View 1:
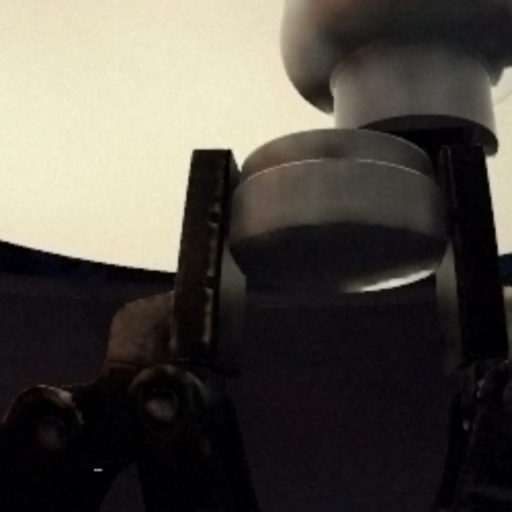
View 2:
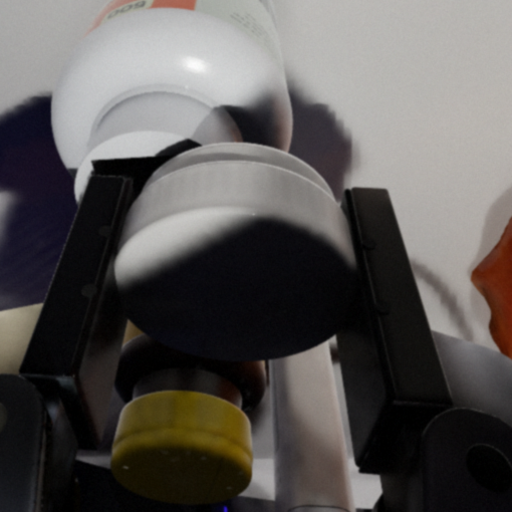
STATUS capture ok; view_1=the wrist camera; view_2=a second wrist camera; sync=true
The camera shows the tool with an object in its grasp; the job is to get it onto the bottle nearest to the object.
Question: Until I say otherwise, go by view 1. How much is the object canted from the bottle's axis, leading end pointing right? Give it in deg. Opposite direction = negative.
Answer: -1
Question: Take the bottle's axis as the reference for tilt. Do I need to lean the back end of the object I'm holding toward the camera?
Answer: No.
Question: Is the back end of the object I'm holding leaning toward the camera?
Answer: Yes.
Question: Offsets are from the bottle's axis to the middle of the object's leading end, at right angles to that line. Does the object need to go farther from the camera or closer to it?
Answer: Farther from the camera, by 0.8 mm.
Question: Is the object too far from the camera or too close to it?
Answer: Too close to the camera, by 0.8 mm.
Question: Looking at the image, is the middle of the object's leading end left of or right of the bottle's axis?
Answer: left
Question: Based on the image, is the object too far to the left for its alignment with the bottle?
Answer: Yes
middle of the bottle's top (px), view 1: [416, 155]
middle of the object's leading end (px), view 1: [337, 178]
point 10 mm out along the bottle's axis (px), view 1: [419, 203]
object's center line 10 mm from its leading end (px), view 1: [337, 227]
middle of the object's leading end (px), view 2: [235, 221]
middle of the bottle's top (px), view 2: [156, 201]
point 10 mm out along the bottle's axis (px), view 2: [149, 237]
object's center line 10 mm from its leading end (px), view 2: [234, 264]
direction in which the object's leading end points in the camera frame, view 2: [0.08, -0.65, 0.76]
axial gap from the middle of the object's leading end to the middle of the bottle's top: 4.8 mm
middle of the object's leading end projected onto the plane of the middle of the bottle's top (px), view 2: [236, 204]
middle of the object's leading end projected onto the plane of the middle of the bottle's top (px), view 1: [337, 155]
